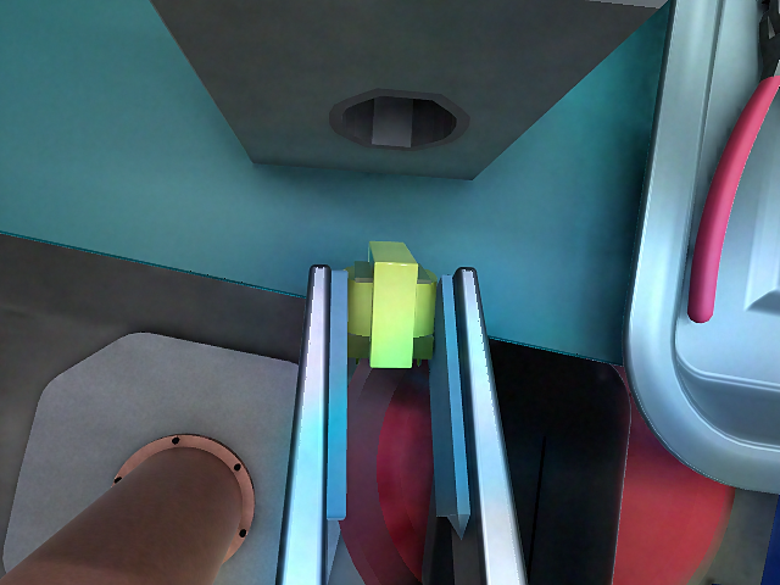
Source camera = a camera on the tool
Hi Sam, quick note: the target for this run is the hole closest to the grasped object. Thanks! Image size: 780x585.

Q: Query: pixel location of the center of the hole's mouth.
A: (398, 125)

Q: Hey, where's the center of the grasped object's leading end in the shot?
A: (391, 250)

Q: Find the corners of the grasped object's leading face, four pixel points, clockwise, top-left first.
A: (368, 240), (404, 241), (418, 263), (374, 261)

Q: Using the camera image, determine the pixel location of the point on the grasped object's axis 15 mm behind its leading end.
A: (387, 321)

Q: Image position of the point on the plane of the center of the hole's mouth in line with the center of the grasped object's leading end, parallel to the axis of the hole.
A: (397, 128)

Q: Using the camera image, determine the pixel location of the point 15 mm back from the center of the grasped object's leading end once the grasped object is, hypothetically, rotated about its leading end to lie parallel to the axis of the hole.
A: (386, 324)

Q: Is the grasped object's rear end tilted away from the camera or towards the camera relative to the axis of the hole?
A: Away

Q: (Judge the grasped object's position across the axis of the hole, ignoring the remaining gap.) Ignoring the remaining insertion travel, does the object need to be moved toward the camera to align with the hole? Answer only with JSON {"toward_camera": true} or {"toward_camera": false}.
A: {"toward_camera": true}

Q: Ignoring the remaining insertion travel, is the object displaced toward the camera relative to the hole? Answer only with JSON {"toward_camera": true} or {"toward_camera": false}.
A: {"toward_camera": false}
